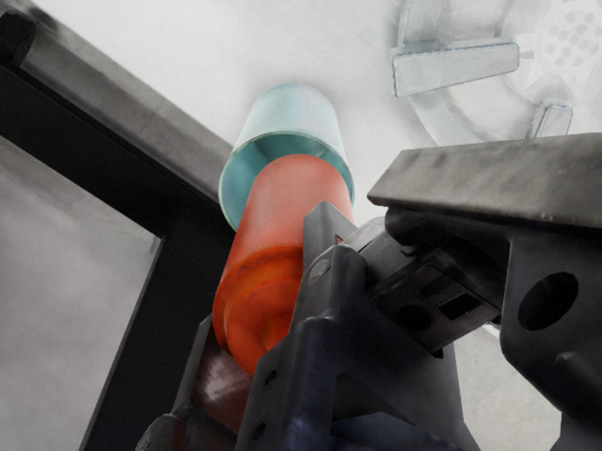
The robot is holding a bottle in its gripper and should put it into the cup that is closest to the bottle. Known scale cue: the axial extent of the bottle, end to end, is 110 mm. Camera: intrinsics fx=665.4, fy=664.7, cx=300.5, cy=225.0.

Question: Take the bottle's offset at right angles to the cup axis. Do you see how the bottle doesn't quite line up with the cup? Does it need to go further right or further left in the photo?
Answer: It needs to go further left.
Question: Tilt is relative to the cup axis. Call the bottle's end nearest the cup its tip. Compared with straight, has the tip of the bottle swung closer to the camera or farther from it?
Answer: farther
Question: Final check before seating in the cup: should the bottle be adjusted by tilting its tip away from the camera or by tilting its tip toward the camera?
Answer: It should be adjusted by tilting its tip 9° toward the camera.
